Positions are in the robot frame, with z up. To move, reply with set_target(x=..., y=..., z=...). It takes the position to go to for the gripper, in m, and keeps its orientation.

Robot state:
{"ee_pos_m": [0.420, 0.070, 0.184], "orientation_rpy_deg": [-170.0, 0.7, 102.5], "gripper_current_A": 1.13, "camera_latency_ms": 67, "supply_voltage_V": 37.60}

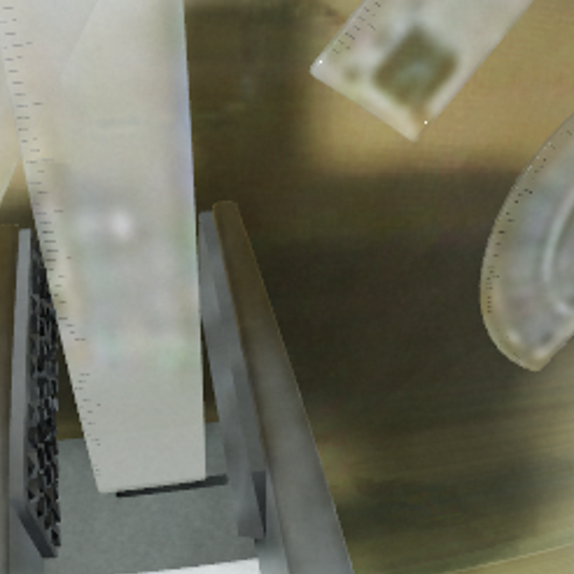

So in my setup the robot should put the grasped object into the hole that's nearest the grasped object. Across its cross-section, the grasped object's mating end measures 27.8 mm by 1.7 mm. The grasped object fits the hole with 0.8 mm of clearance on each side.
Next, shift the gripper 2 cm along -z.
set_target(x=0.420, y=0.070, z=0.164)
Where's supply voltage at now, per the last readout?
37.60 V
